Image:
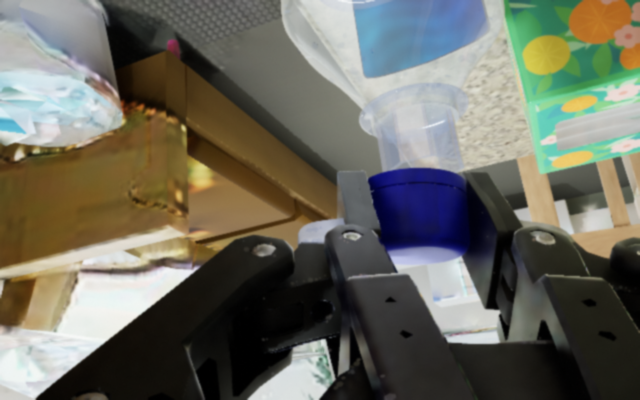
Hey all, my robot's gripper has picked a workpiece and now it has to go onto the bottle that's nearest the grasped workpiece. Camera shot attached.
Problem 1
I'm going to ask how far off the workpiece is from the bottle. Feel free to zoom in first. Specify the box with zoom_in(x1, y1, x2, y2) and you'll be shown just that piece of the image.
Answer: zoom_in(320, 110, 500, 290)
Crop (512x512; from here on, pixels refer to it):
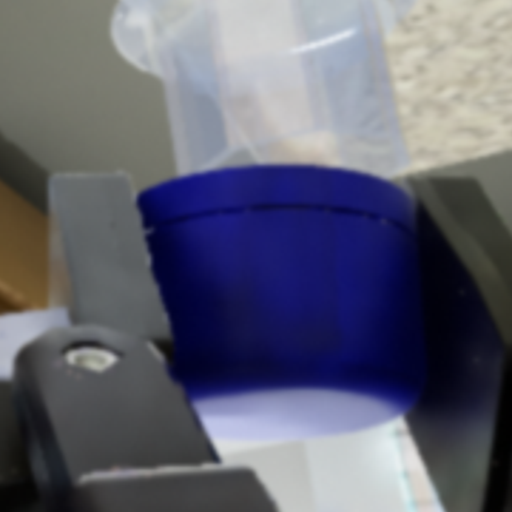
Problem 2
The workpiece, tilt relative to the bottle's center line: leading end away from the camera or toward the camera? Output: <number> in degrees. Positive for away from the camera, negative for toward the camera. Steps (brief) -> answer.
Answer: If it were straight, the workpiece would be seen about 70° from end-on
It's seen about 71° from end-on
Its rear end leans 71 - 70 = 1° away from the camera, so its leading end points toward the camera
Answer: -1
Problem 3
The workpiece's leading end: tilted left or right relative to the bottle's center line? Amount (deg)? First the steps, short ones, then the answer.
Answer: Leading end at (264, 214)
20 mm back along its center line: (272, 412)
If it were straight, that would be at (298, 408)
The difference has a component of 25.7 px left
At about 10.57 px/mm, that's 25.7 / 10.57 = 2.4 mm
Its rear end leans asin(2.4 / 20) = 7° that way, so its leading end points right
Answer: right, 7°
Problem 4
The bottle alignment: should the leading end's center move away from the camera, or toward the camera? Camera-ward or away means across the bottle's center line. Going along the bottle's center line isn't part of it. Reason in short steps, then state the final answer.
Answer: Leading end at (264, 214), bottle at (295, 174)
Gap along the axis ≈ 4.6 mm
Pushed straight on, it lands at (256, 172)
Its miss has a component of 9.1 px toward the camera
Scale that way ≈ 3.62 px/mm
Offset = 9.1 / 3.62 = 2.5 mm
Answer: away
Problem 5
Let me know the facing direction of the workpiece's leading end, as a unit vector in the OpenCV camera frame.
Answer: [0.01, -0.95, 0.30]
